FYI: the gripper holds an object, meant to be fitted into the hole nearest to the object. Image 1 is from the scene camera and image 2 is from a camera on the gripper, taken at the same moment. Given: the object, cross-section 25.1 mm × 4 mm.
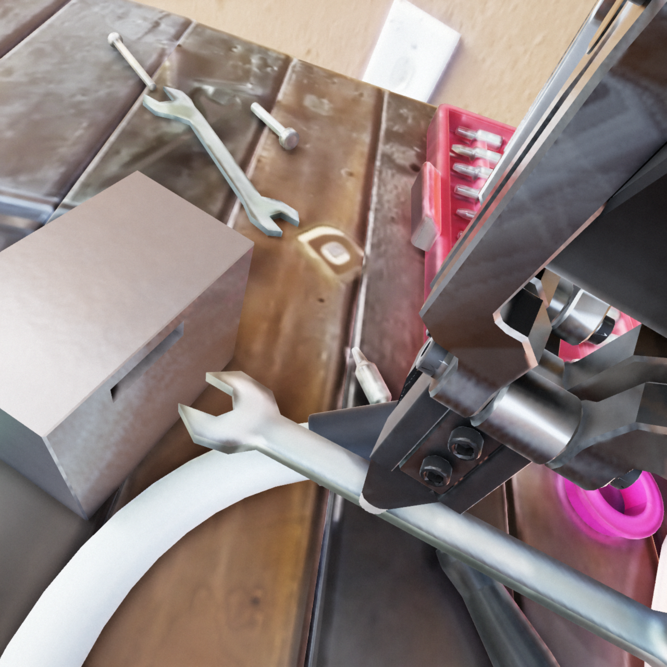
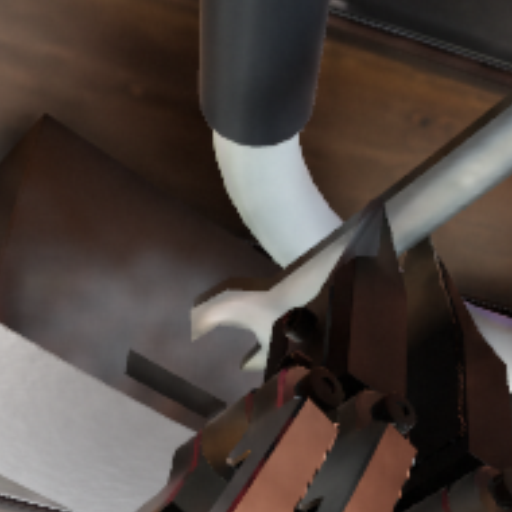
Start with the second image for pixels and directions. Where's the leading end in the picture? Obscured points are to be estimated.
[216, 350]
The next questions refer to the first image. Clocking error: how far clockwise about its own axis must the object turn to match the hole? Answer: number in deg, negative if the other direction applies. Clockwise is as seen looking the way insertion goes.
-7
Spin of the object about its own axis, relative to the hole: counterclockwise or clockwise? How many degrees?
7° clockwise
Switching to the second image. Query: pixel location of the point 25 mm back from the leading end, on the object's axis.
[287, 300]
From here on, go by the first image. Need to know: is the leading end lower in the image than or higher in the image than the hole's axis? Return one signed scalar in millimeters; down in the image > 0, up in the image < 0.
0.6
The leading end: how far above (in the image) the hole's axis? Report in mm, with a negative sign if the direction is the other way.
-0.6
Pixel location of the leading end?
[192, 390]
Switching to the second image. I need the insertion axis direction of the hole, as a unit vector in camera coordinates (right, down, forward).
[-0.68, 0.62, 0.40]
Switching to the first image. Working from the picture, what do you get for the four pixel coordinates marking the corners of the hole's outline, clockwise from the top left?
[110, 389], [183, 320], [183, 335], [113, 403]
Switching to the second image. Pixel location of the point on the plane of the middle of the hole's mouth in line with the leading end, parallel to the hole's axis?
[177, 379]
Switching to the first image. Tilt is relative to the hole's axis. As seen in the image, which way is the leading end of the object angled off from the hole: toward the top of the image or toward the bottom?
bottom
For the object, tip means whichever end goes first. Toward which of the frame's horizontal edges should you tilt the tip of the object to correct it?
Toward the top edge
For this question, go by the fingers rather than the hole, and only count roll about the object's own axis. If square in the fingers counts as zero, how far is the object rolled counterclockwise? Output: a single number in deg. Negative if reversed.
0
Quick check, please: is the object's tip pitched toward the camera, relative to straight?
No
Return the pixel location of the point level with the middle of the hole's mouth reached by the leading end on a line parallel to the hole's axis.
[151, 363]
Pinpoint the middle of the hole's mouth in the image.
[150, 360]
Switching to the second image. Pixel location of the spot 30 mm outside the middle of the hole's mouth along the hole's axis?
[263, 325]
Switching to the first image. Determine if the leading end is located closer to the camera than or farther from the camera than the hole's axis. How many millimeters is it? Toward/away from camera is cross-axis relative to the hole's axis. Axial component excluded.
2.6 mm farther
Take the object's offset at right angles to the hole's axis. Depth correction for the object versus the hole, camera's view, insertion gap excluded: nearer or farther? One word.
nearer
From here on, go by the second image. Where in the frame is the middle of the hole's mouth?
[177, 389]
